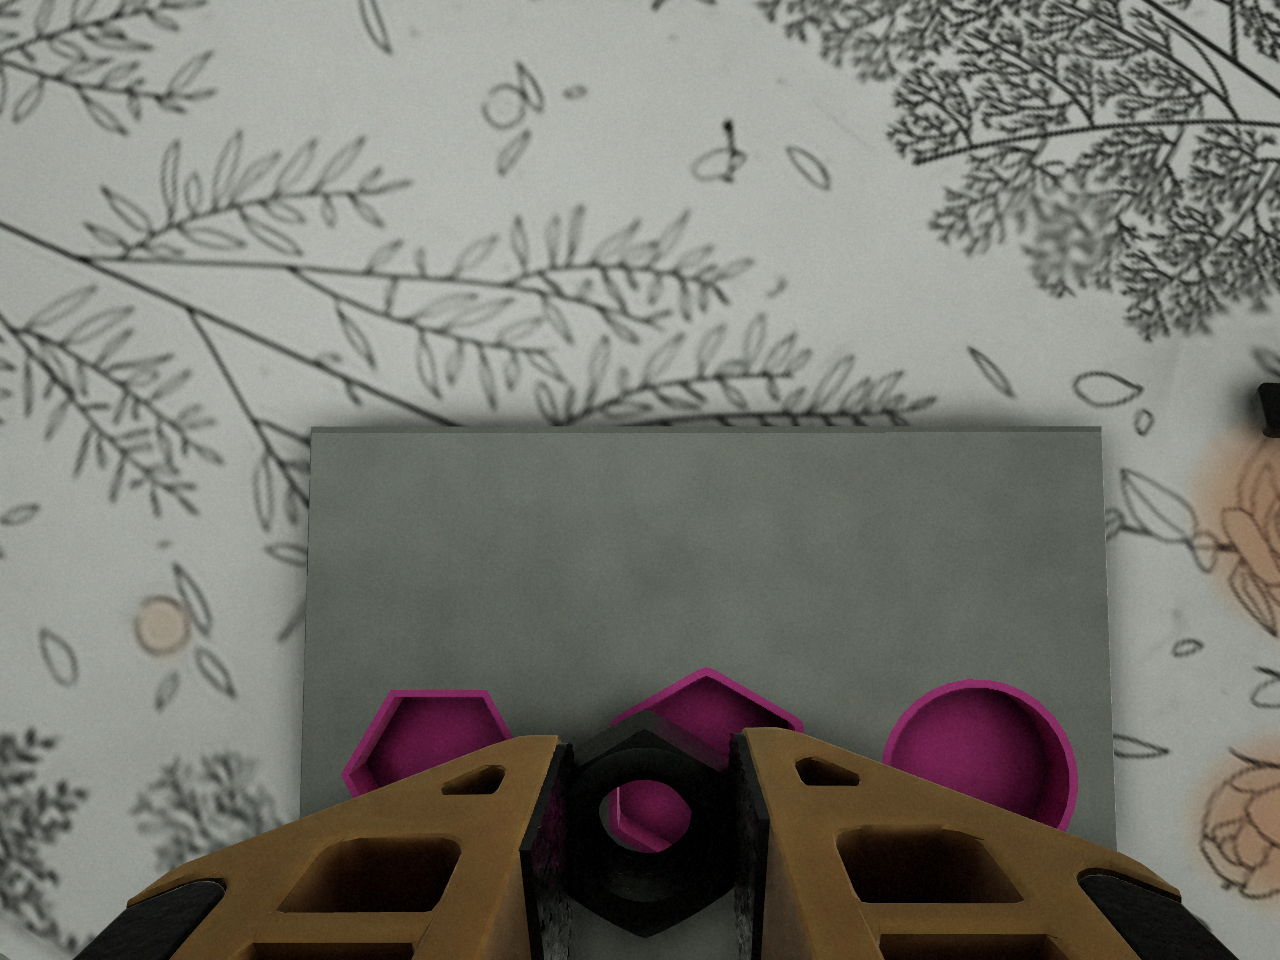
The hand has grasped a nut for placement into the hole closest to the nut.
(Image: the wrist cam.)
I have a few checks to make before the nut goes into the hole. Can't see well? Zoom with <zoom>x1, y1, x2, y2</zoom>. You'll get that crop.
<zoom>490, 460, 990, 960</zoom>
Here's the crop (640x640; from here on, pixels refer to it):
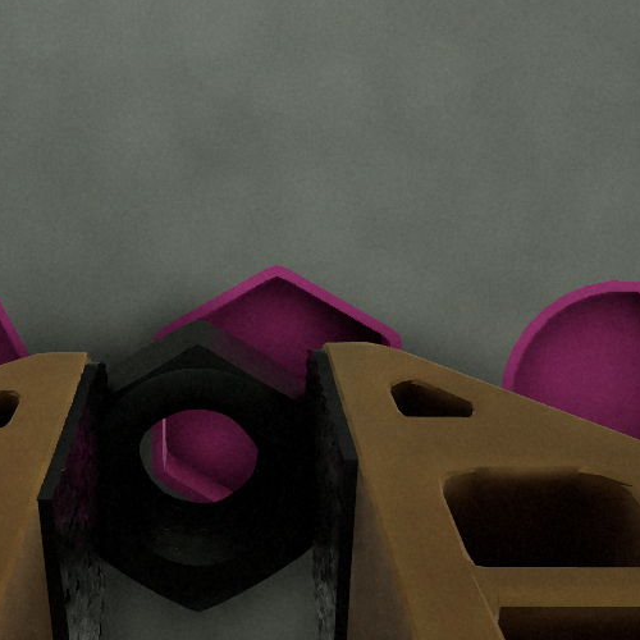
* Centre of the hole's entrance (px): (277, 405)
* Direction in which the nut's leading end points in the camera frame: [0.02, 0.03, 1.00]
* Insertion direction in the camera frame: [0.02, 0.08, 1.00]
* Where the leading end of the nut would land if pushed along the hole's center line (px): (200, 407)
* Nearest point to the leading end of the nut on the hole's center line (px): (284, 435)
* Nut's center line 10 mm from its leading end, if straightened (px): (197, 473)
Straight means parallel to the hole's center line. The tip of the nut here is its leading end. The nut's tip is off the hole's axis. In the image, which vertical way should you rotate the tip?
Down
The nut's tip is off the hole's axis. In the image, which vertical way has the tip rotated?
Up
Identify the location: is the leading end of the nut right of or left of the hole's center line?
Left
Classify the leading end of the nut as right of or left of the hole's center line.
Left
